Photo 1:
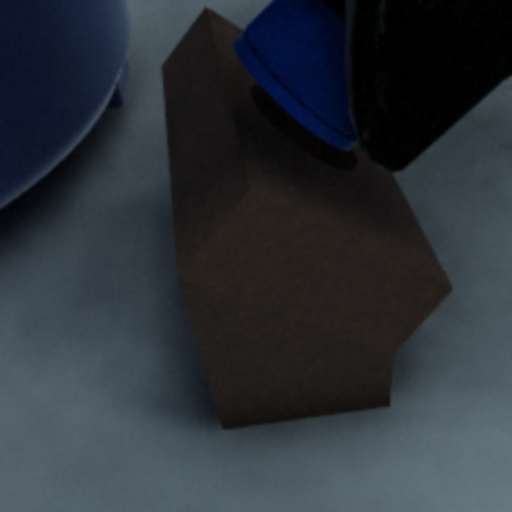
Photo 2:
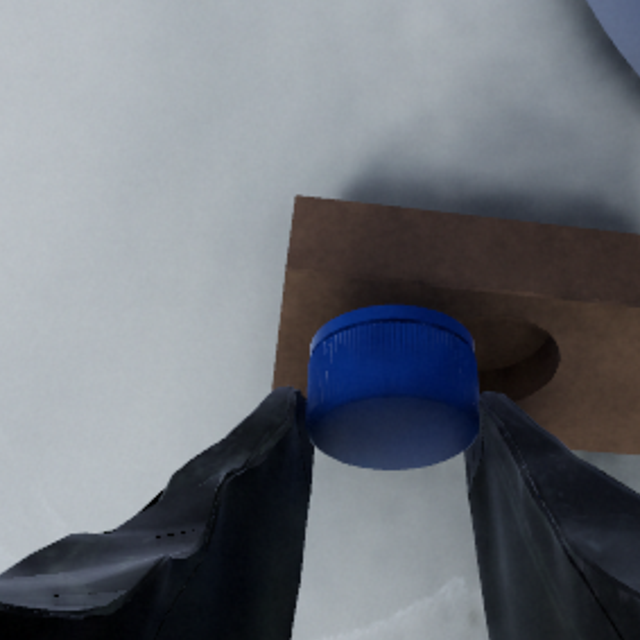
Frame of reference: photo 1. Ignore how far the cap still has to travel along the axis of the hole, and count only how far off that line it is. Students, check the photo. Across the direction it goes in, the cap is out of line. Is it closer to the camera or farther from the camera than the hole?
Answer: Closer
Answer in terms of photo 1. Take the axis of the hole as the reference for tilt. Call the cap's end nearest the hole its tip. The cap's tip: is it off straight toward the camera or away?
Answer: Toward, by 3.8°.
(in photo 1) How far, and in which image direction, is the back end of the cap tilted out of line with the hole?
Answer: 5.6° to the right
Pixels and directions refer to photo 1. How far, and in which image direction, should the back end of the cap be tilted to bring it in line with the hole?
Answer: 5.6° to the left
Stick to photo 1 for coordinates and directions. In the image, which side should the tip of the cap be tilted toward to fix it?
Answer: Right
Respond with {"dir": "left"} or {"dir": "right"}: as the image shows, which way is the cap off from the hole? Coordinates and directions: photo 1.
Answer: {"dir": "left"}
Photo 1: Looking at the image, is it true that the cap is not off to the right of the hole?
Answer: Yes
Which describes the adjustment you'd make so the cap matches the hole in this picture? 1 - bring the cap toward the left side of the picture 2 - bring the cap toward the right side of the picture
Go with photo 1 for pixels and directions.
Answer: 2
